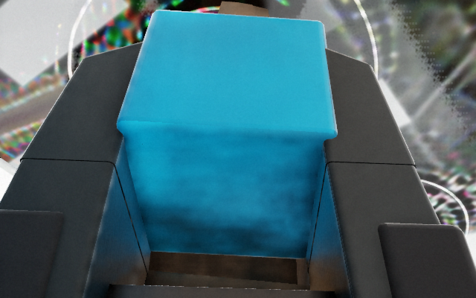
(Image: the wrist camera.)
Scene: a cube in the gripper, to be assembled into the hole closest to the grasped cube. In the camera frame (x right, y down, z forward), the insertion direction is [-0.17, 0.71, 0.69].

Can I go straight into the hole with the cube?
Not yet. Swing the cube's tail end 6 deg to the right, pivoting on its leading end. Shift the cube 0.002 m to the right. Then slide it straight in.
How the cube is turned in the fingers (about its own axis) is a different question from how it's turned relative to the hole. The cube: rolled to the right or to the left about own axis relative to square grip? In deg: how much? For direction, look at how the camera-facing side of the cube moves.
left, 3 deg
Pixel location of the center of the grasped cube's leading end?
[227, 191]
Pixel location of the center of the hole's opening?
[235, 206]
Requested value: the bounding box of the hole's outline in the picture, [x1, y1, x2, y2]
[138, 137, 322, 290]
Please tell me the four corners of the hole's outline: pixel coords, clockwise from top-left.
[164, 137], [310, 158], [322, 290], [138, 268]
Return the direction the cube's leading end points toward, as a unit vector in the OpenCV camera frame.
[-0.06, 0.71, 0.70]
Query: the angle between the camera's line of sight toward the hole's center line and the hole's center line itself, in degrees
41 deg
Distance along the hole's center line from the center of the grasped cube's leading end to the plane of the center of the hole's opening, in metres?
0.004 m
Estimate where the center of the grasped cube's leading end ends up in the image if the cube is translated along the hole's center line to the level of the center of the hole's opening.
[224, 203]
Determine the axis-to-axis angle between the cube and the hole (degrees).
6 deg
